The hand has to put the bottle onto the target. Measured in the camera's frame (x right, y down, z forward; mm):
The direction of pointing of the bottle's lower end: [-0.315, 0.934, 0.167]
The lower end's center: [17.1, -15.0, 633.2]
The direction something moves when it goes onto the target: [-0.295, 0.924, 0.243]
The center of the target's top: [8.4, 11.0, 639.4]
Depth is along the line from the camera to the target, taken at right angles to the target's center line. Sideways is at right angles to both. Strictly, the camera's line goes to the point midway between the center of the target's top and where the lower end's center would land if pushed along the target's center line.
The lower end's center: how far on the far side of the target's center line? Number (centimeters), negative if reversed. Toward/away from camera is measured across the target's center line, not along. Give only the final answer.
0.07

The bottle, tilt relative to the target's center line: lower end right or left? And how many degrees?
left, 1 degree

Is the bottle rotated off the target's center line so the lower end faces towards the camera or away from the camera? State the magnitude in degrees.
towards, 5 degrees
